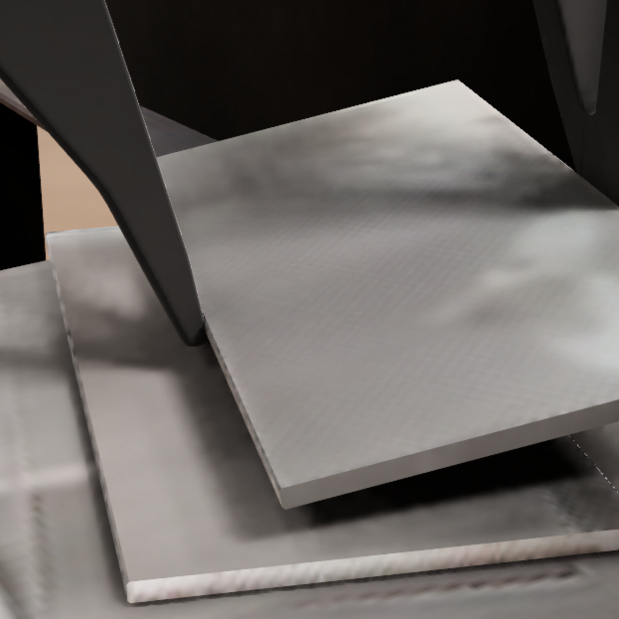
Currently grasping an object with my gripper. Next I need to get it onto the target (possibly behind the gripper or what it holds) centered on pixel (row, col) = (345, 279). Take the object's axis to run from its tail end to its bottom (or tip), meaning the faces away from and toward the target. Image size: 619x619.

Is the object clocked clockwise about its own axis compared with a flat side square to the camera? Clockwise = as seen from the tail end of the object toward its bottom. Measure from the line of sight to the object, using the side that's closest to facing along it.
No

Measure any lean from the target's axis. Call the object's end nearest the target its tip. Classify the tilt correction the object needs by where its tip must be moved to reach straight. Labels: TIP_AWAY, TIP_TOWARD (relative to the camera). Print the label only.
TIP_TOWARD

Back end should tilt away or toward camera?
away

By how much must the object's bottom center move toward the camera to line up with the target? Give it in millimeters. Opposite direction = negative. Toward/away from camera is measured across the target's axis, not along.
5.1

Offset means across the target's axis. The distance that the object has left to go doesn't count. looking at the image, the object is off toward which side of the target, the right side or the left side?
the right side
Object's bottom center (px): x=393, y=251
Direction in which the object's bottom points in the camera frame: [0.22, 0.88, 0.42]
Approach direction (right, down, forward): [0.05, 0.92, 0.39]
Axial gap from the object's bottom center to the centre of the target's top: 13.1 mm
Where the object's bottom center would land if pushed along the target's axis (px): x=390, y=333
